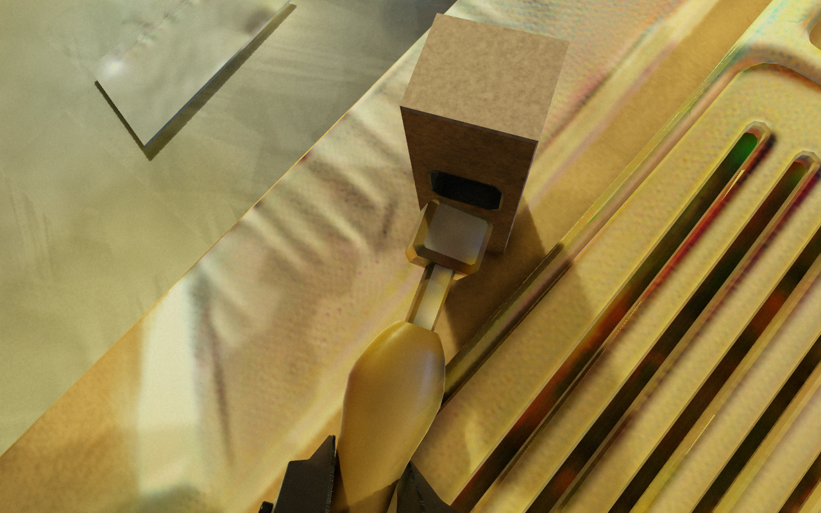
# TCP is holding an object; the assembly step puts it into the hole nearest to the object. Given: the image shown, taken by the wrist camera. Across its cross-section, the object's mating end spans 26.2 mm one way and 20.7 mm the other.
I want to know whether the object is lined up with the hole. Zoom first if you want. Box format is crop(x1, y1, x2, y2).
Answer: crop(230, 90, 600, 460)
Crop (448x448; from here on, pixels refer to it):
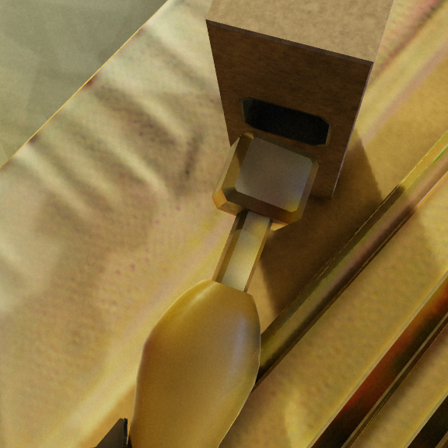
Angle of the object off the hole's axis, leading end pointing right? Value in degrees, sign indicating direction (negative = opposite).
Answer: -0.7
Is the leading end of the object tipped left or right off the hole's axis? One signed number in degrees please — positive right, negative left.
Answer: -0.7
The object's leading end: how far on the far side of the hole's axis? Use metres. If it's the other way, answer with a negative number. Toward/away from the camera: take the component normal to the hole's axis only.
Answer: 0.005
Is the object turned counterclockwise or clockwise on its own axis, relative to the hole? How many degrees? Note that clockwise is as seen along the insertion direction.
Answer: clockwise, 18.4°
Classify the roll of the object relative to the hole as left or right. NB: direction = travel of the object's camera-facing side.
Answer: right
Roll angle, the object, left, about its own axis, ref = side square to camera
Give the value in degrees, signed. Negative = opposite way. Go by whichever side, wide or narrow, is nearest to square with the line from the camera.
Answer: -11.7
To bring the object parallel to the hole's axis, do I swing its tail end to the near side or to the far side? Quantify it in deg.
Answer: near side, 0.5°
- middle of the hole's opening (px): (284, 123)
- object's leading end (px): (276, 148)
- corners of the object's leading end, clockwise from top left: (249, 126), (319, 154), (300, 167), (236, 142)
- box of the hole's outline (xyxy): [241, 95, 330, 148]
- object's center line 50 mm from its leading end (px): (226, 300)
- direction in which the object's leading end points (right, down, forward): [0.32, -0.92, 0.23]
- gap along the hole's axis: 0.007 m
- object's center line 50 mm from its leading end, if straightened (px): (224, 299)
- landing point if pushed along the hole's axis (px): (283, 128)
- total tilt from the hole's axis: 0.9°
